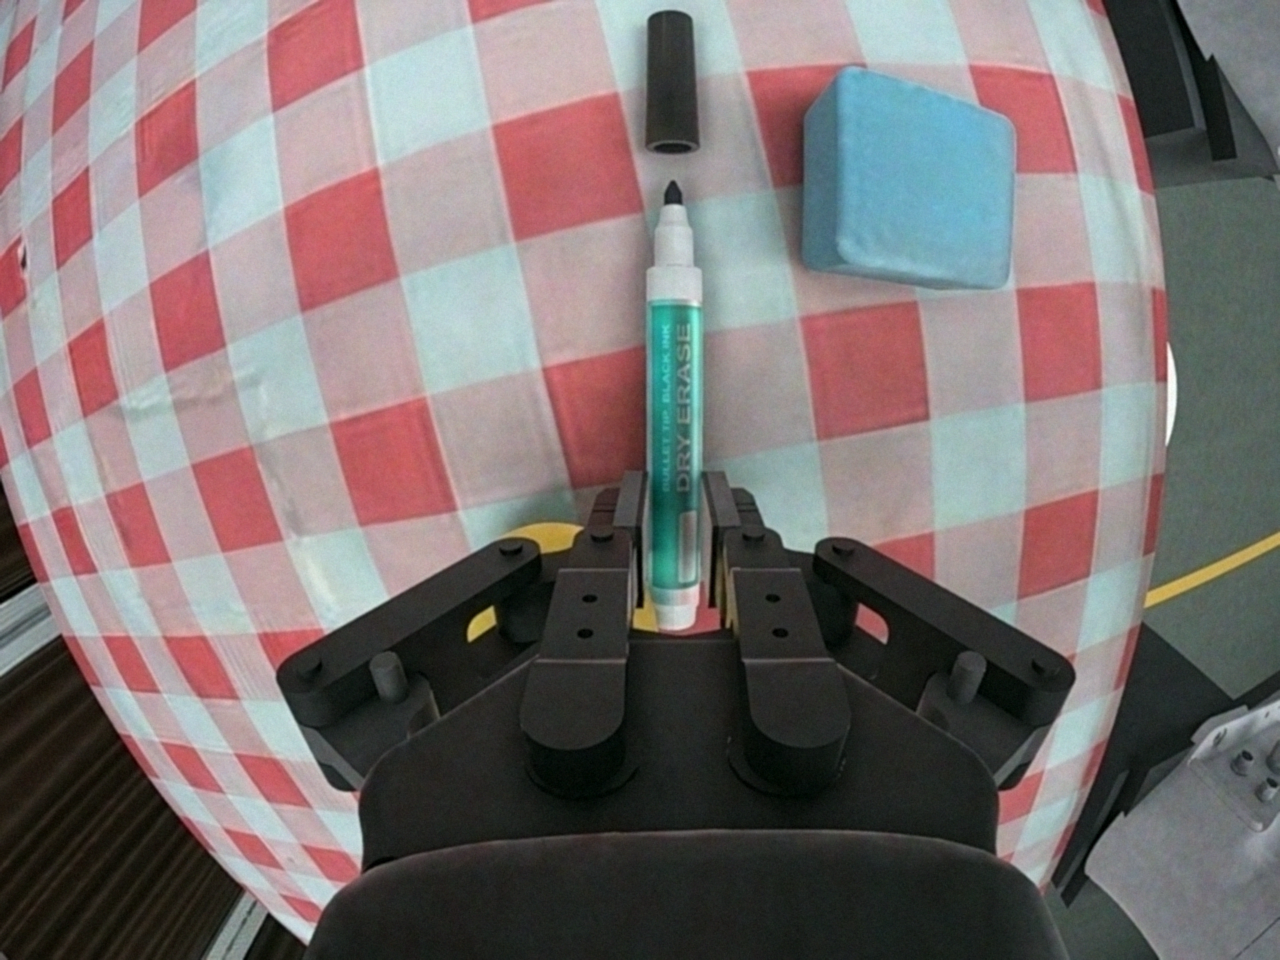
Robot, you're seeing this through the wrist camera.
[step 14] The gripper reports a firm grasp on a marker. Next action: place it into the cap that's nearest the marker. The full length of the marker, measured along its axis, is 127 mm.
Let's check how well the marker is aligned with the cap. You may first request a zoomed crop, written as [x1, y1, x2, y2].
[590, 110, 770, 290]
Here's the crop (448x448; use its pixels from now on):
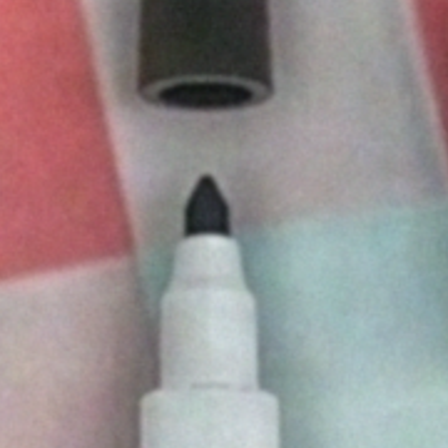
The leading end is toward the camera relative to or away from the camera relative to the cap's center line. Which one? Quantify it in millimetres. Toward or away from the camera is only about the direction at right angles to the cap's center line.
Toward, 4.5 mm
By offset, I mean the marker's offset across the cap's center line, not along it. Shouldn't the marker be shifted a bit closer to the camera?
No
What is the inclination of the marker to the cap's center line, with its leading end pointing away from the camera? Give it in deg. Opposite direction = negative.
+7
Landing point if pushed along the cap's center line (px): [205, 83]
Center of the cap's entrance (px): [205, 94]
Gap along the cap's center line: 11.3 mm
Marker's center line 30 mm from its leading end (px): [209, 430]
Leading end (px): [206, 175]
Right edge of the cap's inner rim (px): [253, 94]
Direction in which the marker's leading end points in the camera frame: [-0.01, -0.98, -0.18]
